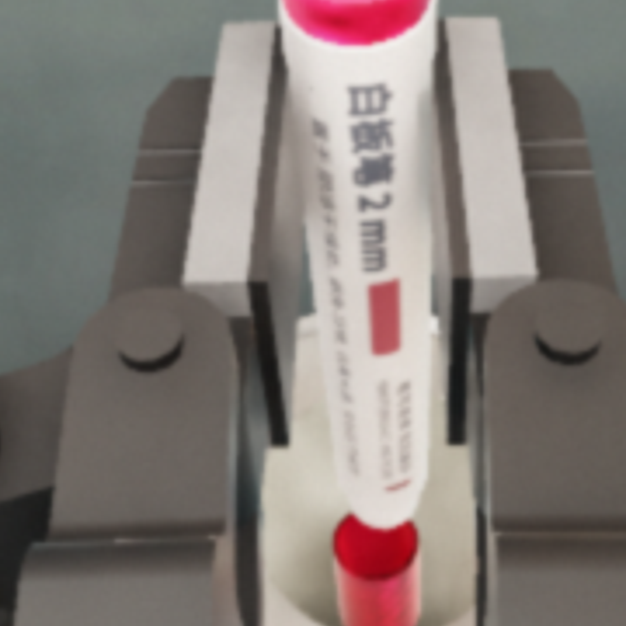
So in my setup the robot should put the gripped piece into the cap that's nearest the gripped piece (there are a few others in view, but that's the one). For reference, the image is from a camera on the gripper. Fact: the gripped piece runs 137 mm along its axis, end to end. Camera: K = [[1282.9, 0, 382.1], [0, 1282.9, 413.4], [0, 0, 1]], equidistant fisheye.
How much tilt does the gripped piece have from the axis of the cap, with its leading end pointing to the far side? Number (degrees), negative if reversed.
7

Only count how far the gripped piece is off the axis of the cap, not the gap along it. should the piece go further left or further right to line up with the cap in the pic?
further left

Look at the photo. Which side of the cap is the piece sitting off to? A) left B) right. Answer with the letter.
B
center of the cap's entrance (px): (375, 541)
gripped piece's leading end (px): (385, 522)
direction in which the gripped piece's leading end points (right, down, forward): [0.02, 0.43, 0.90]
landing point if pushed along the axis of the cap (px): (385, 532)
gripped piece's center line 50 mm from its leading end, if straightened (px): (378, 361)
